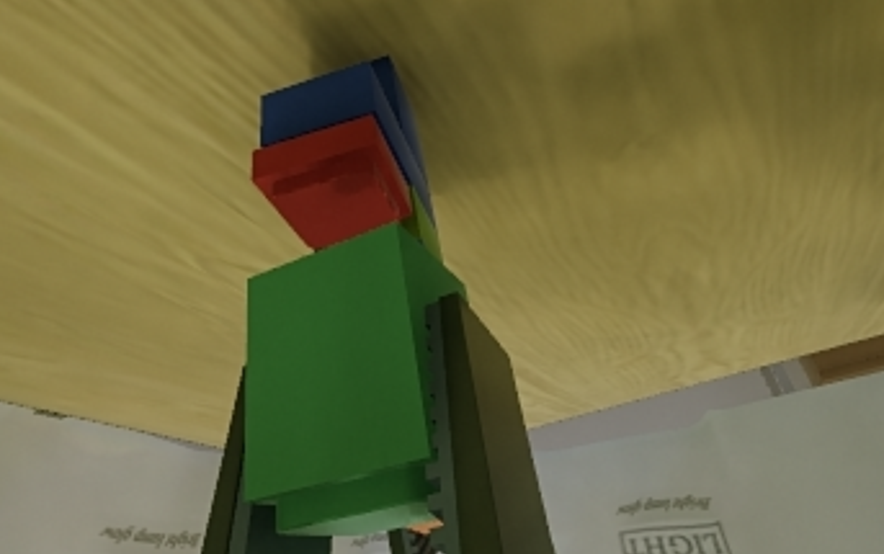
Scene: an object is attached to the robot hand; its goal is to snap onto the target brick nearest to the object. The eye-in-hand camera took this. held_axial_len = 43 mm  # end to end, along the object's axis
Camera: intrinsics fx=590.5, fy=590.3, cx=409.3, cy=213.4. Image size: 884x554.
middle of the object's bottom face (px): (363, 281)
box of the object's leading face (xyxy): [246, 219, 465, 327]
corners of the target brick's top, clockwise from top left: (264, 198), (371, 167), (404, 227), (310, 252)
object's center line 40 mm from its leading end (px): (385, 498)
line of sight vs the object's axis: 63.0°
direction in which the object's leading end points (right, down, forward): [-0.13, -0.83, 0.54]
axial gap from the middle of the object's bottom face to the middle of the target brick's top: 29.9 mm
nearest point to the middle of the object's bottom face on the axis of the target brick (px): (346, 321)
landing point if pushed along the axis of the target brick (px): (351, 167)
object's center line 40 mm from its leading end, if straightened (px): (384, 497)

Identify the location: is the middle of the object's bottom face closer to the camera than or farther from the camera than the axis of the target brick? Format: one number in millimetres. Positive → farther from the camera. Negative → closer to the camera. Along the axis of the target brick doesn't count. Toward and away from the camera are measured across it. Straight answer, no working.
-17.8

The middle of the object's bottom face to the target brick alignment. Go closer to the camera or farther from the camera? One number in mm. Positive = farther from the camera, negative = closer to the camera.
17.8

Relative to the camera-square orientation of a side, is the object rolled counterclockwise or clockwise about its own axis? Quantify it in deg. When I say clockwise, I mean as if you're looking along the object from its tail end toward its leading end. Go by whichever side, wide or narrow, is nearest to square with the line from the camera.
counterclockwise, 27.8°

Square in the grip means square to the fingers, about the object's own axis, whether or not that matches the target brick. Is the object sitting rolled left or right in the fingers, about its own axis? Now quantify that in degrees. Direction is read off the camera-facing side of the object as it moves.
right, 0.5°

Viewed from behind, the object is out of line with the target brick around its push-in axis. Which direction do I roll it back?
Clockwise
